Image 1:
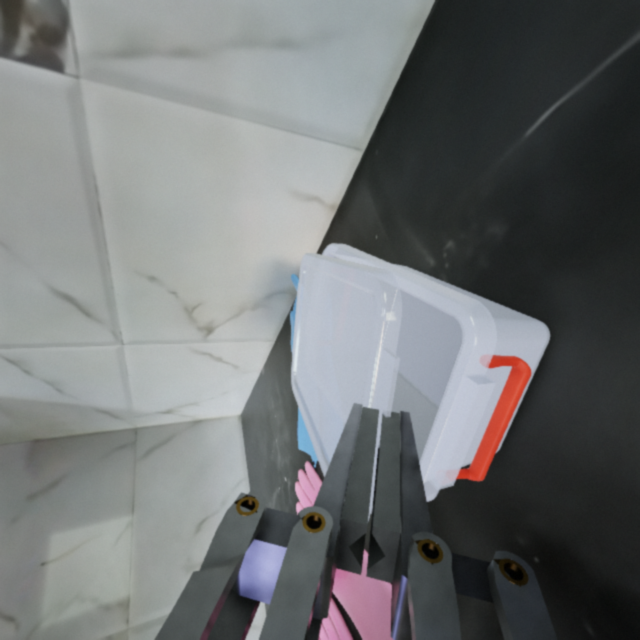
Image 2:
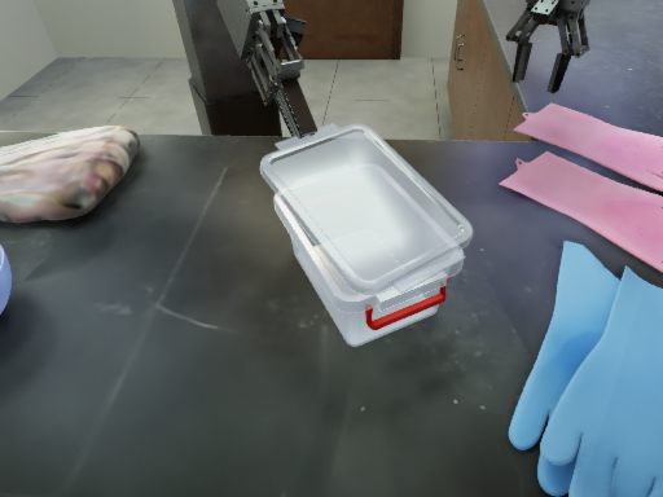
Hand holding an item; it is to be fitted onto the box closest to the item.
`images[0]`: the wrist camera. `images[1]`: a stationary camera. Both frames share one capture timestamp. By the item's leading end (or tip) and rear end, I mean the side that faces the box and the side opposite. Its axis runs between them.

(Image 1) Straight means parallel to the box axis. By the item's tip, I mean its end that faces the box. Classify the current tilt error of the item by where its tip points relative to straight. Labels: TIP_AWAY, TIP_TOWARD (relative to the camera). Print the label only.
TIP_TOWARD

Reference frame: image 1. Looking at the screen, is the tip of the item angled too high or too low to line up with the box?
Too low

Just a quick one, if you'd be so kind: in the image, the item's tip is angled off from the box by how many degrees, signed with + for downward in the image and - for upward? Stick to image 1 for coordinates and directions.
+3.2°

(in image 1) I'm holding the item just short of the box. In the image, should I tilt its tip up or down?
Up

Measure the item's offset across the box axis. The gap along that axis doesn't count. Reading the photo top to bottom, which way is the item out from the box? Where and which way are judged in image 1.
Toward the bottom
